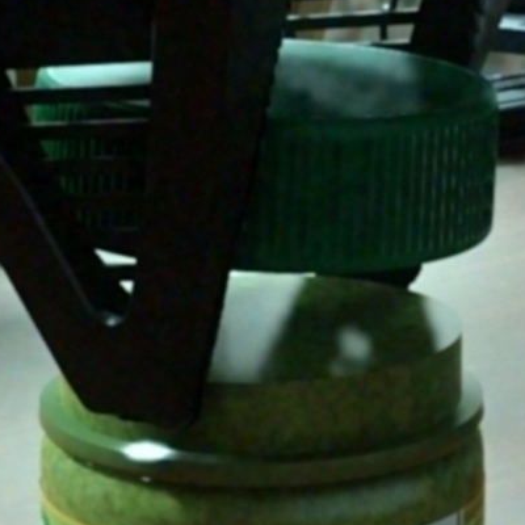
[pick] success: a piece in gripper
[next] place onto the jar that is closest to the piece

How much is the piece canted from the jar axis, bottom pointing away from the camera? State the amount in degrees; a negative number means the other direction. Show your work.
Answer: Bottom at (261, 214)
10 mm back along its center line: (264, 145)
If it were straight, that would be at (260, 145)
The difference has a component of 0.4 px nearer to the camera
At about 1.25 px/mm, that's 0.4 / 1.25 = 0.3 mm
Its upper end leans asin(0.3 / 10) = 2° that way, so its bottom points further from the camera
Answer: 2

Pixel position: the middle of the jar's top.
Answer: (259, 321)

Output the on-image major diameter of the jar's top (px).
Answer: 404 px

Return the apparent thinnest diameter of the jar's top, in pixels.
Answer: 103 px

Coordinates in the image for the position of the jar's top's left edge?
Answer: (56, 324)

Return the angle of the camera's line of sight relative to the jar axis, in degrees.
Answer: 75 degrees

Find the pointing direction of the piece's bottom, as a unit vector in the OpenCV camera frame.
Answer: [-0.03, 0.96, 0.29]

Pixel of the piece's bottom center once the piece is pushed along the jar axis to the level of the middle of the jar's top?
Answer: (262, 320)

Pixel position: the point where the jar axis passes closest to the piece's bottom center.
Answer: (258, 214)
